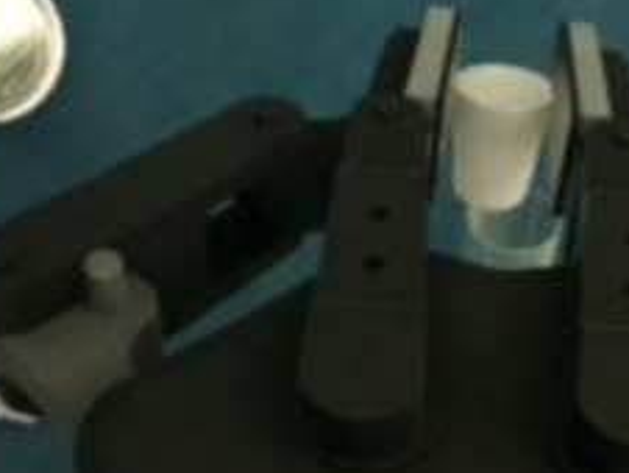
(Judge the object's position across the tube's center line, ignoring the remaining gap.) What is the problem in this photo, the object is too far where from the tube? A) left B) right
A
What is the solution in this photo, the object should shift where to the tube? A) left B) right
B
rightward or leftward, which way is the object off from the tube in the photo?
leftward
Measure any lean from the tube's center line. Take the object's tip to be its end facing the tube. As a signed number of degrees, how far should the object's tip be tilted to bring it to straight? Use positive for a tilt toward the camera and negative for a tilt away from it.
-12°
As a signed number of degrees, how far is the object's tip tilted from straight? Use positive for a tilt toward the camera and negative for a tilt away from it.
+12°
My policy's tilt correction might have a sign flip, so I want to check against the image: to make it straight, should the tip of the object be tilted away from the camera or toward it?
The tip should be tilted away from the camera.
